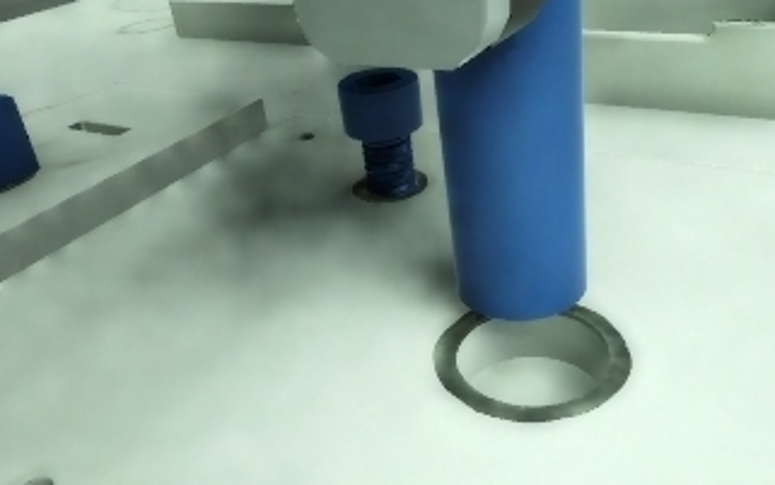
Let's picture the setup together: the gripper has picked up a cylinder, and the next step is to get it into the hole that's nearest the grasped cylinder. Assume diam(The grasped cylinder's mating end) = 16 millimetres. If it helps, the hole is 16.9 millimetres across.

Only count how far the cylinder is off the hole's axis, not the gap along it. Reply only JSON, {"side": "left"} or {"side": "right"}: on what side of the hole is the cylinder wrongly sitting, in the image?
{"side": "left"}
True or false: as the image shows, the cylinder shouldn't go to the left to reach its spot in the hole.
True
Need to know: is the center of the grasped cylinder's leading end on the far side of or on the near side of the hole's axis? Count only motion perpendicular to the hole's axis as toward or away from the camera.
Far side
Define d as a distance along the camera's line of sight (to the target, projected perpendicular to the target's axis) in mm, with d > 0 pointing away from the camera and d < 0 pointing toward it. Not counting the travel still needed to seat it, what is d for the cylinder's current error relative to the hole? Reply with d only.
11.1
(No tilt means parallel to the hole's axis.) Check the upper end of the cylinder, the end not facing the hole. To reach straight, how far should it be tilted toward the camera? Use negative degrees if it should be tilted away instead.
2°
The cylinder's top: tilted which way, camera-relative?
Away from the camera.
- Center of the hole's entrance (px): (531, 352)
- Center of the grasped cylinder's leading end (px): (521, 287)
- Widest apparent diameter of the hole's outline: 153 px
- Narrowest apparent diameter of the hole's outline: 100 px
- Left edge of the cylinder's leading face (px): (457, 289)
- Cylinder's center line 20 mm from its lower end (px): (512, 136)
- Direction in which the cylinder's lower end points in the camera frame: [0.11, 0.89, 0.45]
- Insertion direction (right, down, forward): [0.09, 0.87, 0.49]
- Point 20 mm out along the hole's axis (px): (527, 193)
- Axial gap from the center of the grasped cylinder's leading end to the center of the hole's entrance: 1.2 mm
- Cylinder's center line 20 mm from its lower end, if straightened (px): (516, 139)
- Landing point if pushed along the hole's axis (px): (521, 295)
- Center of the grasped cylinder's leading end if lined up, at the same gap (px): (531, 343)
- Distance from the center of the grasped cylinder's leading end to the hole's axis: 11.1 mm
